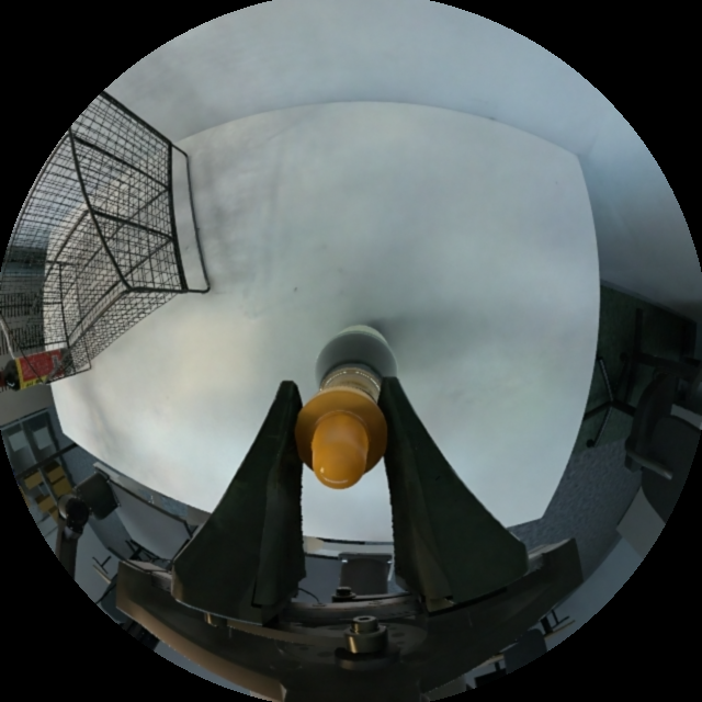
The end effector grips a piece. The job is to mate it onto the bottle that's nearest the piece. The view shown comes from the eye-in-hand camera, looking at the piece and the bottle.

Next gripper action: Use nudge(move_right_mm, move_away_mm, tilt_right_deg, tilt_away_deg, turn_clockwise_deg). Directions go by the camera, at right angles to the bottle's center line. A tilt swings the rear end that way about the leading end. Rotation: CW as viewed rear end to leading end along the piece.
nudge(1.9, -1.9, -2, 14, 0)
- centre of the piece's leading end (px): [341, 424]
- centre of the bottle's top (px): [348, 416]
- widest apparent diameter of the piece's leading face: 80 px
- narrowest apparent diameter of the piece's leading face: 77 px
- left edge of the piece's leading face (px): [302, 416]
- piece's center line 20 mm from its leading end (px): [340, 438]
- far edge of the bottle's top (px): [342, 442]
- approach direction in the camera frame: [0.07, -0.16, 0.99]
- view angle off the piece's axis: 13°
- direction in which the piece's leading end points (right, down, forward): [-0.02, 0.08, 1.00]
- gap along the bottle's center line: 5.0 mm
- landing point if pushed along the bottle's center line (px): [342, 419]
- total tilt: 14°
